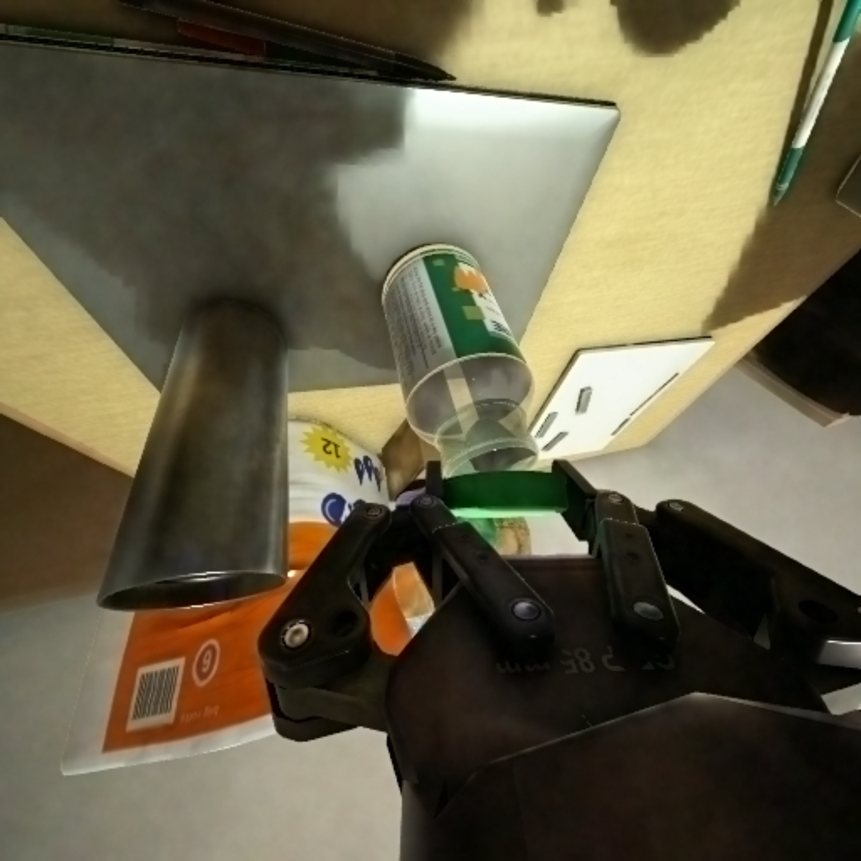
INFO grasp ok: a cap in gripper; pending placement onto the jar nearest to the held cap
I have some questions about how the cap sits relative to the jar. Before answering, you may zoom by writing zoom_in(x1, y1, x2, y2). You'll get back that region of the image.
zoom_in(380, 320, 610, 550)
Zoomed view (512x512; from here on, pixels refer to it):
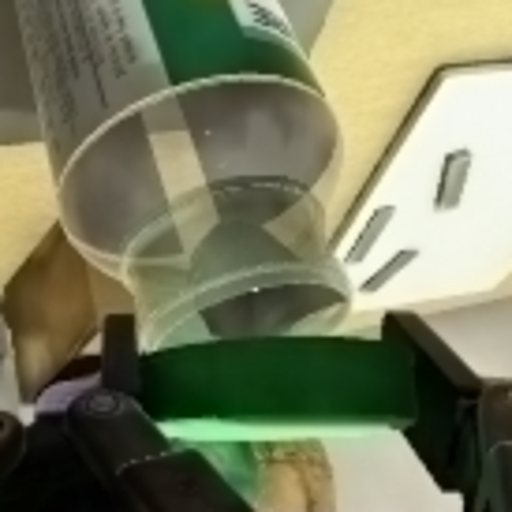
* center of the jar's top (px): [251, 335]
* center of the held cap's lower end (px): [265, 364]
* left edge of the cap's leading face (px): [131, 370]
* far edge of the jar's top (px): [262, 367]
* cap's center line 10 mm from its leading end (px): [269, 411]
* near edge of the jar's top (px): [236, 293]
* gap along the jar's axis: 15 mm
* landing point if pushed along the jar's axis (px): [245, 304]
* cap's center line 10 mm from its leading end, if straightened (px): [281, 408]

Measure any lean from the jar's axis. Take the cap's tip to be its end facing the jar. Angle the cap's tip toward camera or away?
away

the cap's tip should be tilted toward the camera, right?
no

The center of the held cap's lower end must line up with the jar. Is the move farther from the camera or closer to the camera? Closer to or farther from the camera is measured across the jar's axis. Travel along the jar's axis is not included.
farther

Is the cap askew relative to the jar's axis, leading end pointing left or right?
right

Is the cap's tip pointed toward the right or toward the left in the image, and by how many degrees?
Toward the right, 15°
